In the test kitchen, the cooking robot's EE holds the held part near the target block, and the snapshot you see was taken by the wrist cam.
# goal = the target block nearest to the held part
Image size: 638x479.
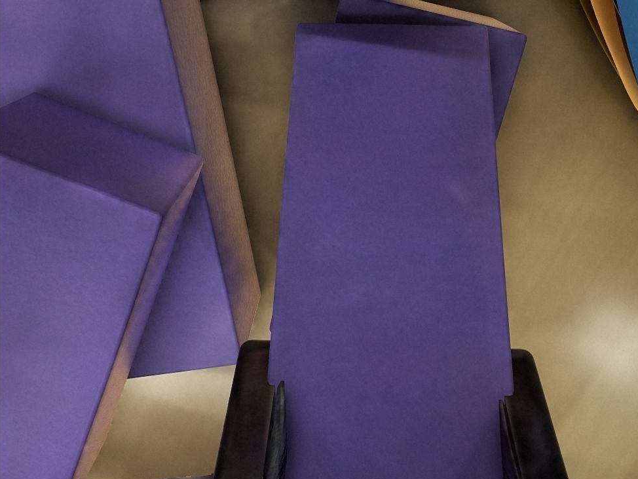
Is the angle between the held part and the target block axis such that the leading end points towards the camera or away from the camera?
away

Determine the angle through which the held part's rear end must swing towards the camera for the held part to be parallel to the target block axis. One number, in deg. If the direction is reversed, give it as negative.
-5

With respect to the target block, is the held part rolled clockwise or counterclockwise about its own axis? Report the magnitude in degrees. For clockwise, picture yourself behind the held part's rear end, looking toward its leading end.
counterclockwise, 11 degrees

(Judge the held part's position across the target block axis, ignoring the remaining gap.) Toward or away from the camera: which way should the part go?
Toward the camera

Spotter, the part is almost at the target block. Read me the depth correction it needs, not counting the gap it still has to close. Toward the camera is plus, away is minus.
+2.2 mm

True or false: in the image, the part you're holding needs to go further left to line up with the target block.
False

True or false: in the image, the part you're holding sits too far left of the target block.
True

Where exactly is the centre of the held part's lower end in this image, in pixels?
x=383, y=216

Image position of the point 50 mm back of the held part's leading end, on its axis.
x=394, y=301

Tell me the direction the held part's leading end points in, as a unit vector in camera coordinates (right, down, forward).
[0.03, -0.29, 0.96]

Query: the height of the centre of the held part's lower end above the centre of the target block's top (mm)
5.9 mm

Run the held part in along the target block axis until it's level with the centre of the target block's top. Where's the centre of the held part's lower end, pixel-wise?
x=382, y=206

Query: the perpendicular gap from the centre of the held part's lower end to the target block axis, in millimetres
2.7 mm
